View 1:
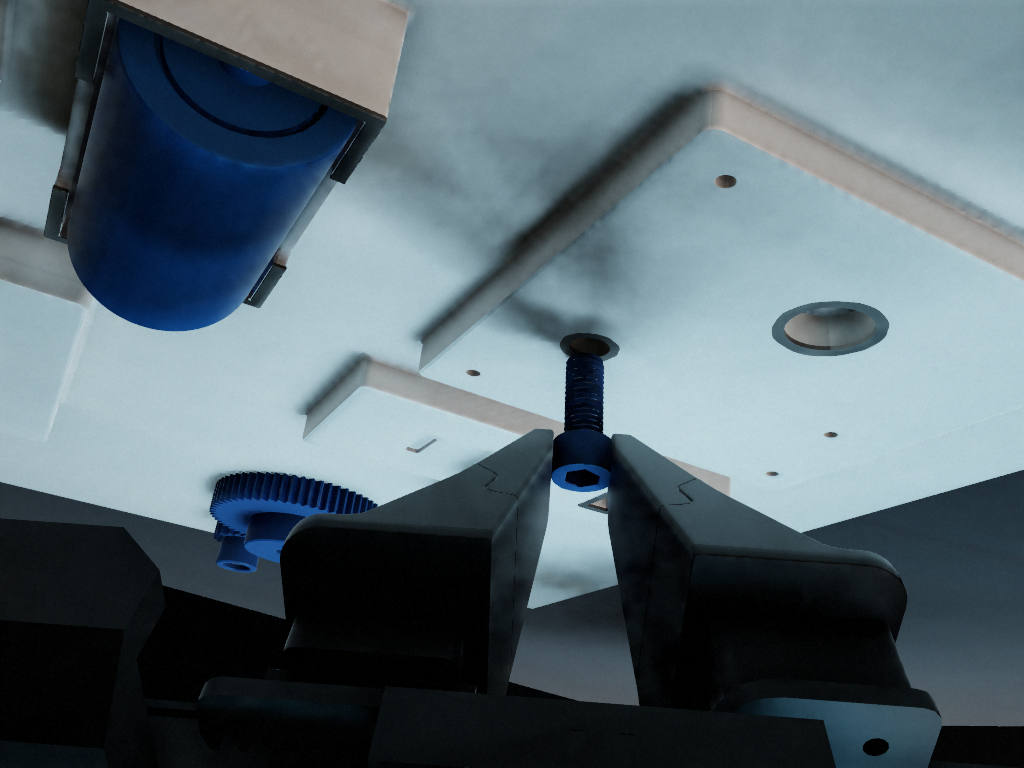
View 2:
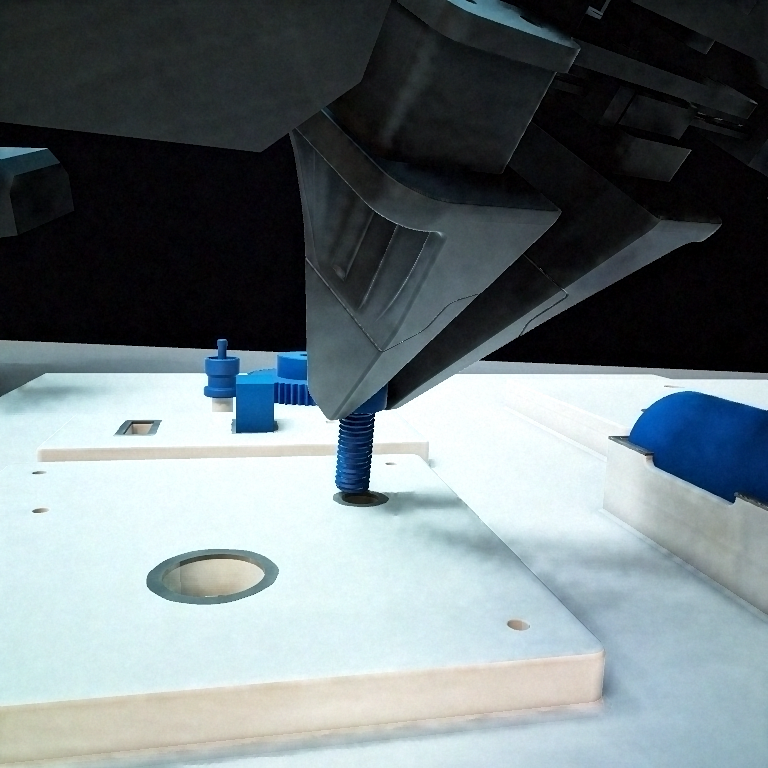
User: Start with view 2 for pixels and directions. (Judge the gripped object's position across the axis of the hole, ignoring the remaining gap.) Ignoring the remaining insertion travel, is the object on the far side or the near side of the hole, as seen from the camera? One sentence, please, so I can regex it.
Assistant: It is on the far side.
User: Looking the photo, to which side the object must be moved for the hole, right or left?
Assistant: Right
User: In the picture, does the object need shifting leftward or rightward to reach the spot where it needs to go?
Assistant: It needs shifting rightward.
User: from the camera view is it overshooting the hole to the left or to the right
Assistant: to the left
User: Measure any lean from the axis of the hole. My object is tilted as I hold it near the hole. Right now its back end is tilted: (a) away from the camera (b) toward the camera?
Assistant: b
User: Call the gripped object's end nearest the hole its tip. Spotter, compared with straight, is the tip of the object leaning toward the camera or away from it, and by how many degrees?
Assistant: Away from the camera, 7.2°
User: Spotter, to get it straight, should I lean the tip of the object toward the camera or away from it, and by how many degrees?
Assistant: Toward the camera, 7.2°
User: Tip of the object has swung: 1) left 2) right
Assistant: 1
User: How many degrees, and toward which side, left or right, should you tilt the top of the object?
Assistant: 2.0 degrees, left
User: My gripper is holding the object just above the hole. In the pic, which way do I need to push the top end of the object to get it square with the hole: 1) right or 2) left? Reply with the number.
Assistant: 2
